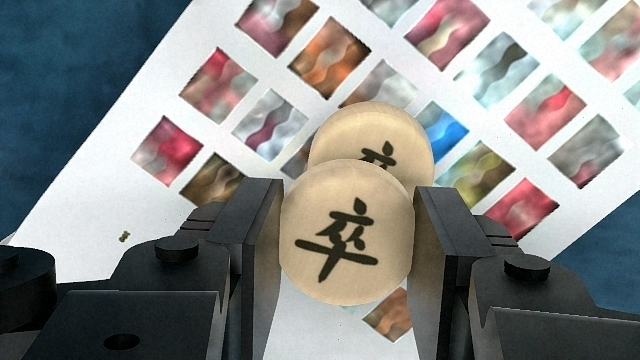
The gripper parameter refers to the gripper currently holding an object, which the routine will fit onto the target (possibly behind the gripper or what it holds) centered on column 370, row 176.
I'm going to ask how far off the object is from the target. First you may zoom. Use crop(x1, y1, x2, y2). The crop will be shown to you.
crop(210, 60, 470, 320)
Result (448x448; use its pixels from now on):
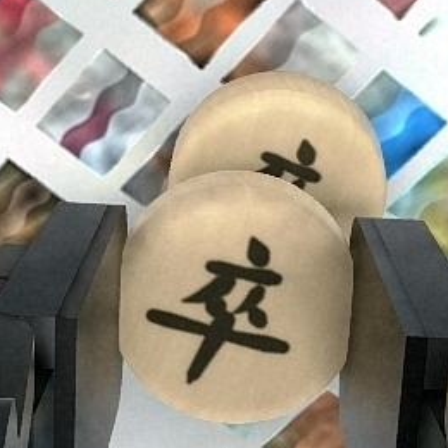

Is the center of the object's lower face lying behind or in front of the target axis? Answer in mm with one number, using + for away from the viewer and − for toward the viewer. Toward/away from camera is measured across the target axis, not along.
4.4

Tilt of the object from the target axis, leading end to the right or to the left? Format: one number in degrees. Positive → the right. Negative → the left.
-1.4

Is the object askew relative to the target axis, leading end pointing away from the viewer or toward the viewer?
away

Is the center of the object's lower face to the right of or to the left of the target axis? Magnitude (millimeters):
left, 4.3 mm

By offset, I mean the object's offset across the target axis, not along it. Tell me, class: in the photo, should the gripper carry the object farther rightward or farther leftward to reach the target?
It should carry it farther rightward.
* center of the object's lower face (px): (235, 280)
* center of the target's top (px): (276, 200)
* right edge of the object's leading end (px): (352, 284)
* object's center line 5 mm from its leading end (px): (235, 296)
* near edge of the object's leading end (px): (238, 166)
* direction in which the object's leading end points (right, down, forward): [0.04, -0.28, 0.96]
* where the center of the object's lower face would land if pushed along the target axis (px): (238, 232)
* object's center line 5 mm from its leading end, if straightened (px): (233, 304)
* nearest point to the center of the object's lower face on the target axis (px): (276, 246)
